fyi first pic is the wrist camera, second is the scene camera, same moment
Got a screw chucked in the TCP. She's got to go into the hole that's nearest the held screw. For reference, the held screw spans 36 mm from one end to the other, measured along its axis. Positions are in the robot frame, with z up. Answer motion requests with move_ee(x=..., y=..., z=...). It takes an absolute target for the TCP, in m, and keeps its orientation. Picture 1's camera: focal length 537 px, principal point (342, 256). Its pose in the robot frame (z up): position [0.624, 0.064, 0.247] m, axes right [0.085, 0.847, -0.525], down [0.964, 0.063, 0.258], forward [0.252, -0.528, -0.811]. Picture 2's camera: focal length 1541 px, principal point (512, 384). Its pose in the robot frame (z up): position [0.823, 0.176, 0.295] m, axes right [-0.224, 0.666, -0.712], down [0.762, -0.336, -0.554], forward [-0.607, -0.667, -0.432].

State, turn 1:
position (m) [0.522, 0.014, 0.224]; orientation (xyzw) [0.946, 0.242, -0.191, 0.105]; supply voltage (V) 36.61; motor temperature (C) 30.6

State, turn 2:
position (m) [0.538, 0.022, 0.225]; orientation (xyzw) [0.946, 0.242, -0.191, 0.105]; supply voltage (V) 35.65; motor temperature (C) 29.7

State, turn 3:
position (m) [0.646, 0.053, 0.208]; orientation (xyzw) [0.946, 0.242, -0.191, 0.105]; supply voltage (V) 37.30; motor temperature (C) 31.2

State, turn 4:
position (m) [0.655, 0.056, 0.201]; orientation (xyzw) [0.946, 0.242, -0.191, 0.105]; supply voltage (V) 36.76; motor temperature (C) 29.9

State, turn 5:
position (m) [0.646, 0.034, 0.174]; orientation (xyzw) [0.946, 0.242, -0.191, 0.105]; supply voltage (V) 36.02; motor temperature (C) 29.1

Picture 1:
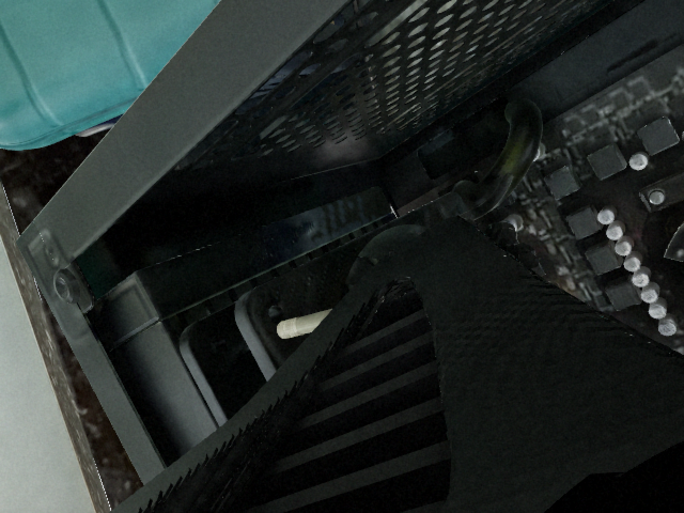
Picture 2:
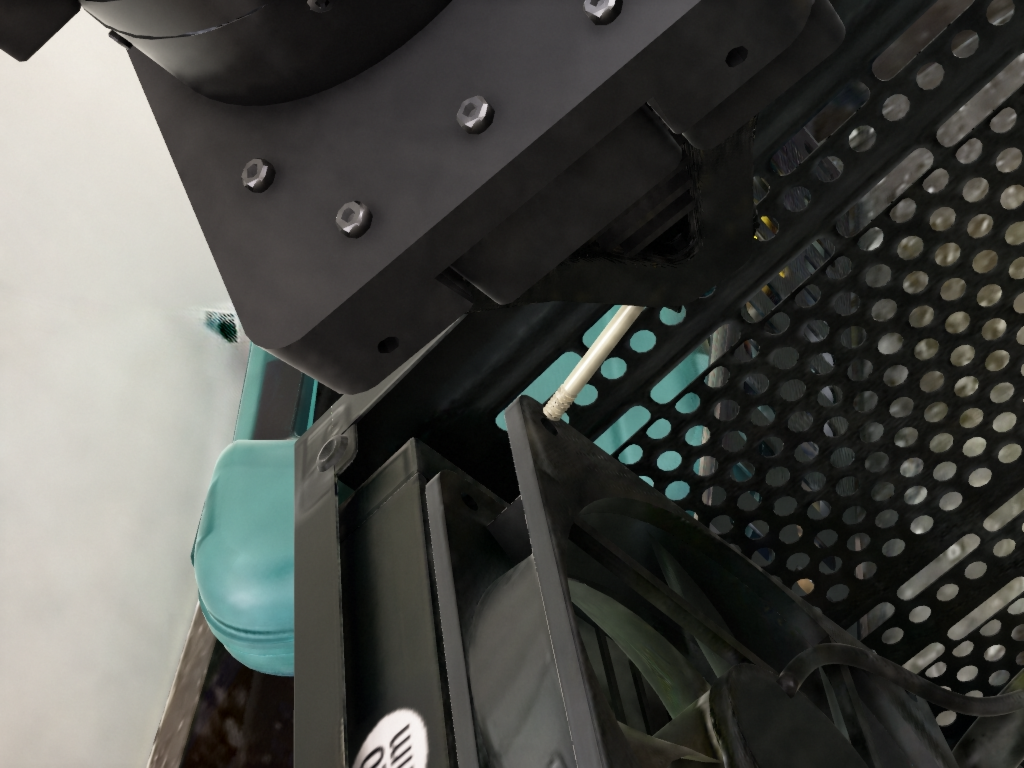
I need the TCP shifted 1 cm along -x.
move_ee(x=0.636, y=0.034, z=0.174)
